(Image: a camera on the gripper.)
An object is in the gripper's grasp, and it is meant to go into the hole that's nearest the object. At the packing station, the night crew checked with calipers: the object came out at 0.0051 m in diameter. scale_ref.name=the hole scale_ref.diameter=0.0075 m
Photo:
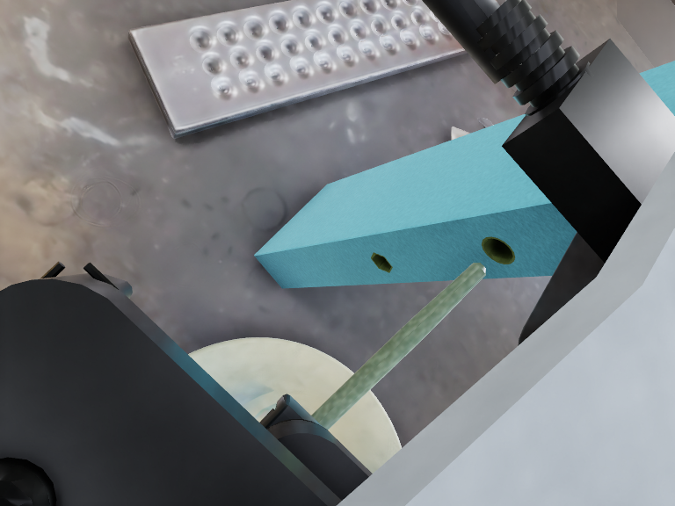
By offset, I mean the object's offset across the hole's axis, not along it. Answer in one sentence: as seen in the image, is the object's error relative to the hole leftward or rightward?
Its error is leftward.

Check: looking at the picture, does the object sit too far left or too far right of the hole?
Too far left

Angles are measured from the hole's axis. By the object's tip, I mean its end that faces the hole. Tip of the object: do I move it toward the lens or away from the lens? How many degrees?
Away from the lens, 25°

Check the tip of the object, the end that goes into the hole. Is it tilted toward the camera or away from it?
Toward the camera

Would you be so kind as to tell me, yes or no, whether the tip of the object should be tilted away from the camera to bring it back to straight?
Yes

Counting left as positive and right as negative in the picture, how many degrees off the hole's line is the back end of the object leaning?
8°
